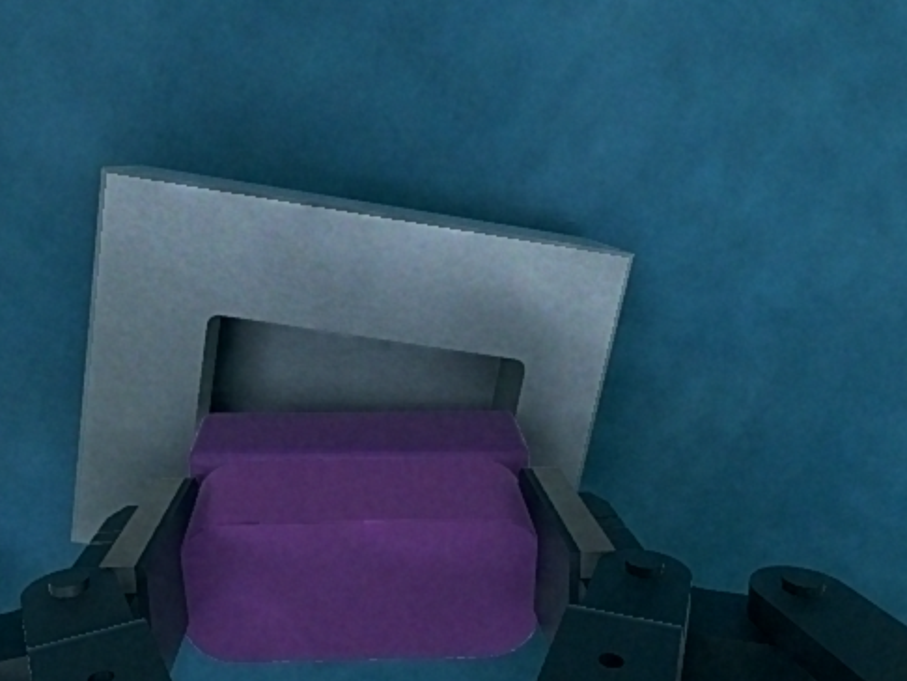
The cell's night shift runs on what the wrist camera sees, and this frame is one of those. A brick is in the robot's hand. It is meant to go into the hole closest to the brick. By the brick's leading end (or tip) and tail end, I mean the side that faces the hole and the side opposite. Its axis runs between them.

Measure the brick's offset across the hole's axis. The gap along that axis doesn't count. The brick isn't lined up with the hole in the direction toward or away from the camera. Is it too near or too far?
Too far
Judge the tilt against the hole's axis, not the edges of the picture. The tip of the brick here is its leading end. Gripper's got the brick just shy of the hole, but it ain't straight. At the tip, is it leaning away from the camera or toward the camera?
Toward
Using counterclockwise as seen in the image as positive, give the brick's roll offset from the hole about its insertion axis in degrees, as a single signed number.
9
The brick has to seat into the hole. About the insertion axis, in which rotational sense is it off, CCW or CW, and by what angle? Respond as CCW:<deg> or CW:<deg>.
CCW:9
